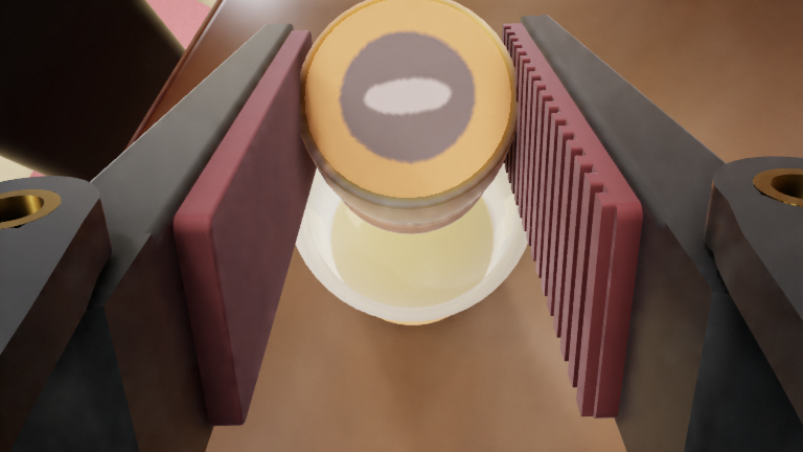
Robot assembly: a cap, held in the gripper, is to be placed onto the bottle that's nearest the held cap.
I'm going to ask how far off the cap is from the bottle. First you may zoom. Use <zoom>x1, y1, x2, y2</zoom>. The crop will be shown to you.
<zoom>220, 0, 580, 360</zoom>
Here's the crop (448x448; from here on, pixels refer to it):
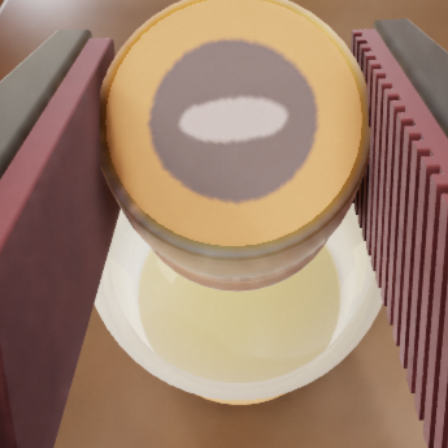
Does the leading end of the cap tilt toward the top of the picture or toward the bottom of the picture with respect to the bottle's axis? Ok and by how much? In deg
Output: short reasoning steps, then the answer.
Leading end at (235, 152)
10 mm back along its center line: (234, 129)
If it were straight, that would be at (234, 128)
The difference has a component of 0.9 px toward the bottom of the picture
At about 8.26 px/mm, that's 0.9 / 8.26 = 0.1 mm
Its rear end leans asin(0.1 / 10) = 1° that way, so its leading end points toward the top of the picture
=> up, 1°
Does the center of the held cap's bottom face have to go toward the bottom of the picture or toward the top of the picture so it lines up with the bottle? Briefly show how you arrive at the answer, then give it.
Leading end at (235, 152), bottle at (236, 177)
Gap along the axis ≈ 28.8 mm
Pushed straight on, it lands at (236, 203)
Its miss has a component of 26.3 px toward the bottom of the picture
Scale that way ≈ 6.15 px/mm
Offset = 26.3 / 6.15 = 4.3 mm
=> up
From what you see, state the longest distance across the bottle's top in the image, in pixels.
208 px
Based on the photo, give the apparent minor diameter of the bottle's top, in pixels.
201 px
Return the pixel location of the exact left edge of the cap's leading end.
(108, 153)
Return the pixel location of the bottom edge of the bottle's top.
(236, 281)
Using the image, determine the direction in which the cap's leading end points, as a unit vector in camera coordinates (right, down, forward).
[0.03, 0.13, 0.99]
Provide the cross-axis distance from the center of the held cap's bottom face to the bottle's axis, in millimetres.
4.3 mm
